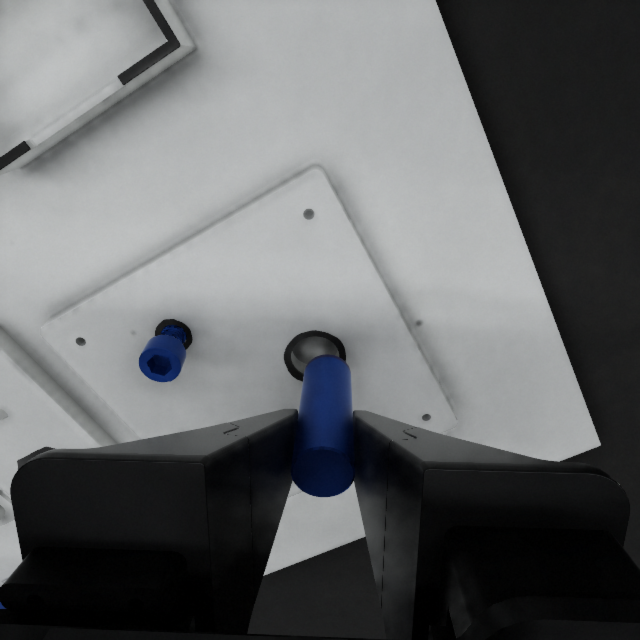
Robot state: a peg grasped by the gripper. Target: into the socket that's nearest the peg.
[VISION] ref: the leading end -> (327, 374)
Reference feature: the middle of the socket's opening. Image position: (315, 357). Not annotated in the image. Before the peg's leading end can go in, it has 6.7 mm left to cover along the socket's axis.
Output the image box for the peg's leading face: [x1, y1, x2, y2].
[304, 353, 350, 394]
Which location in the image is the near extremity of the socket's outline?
(314, 336)
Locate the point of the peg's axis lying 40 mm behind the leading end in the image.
(324, 449)
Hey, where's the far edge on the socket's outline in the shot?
(316, 377)
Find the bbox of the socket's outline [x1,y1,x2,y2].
[291, 336, 339, 377]
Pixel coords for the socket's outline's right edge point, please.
(339, 356)
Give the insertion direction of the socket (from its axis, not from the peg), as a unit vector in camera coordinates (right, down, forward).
[-0.02, -0.47, 0.88]
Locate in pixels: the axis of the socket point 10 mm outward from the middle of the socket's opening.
(315, 373)
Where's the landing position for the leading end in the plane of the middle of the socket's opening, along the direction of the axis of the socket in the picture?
(326, 363)
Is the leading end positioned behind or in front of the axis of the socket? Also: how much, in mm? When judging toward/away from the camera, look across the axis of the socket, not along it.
behind, 2.9 mm
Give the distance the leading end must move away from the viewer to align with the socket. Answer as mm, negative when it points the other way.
-2.9
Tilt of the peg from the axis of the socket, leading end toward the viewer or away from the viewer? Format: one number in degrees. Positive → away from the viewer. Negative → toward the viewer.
5
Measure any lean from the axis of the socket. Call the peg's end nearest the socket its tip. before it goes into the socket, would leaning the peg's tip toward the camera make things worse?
no
